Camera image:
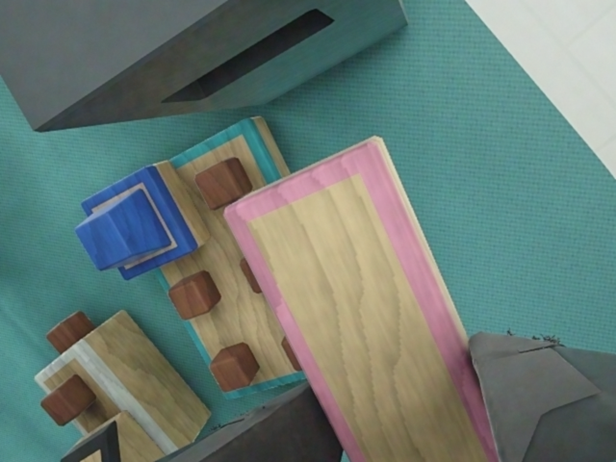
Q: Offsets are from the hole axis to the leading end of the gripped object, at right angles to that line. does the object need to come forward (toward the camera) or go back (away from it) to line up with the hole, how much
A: back, 4.0 mm
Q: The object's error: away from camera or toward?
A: Toward the camera.
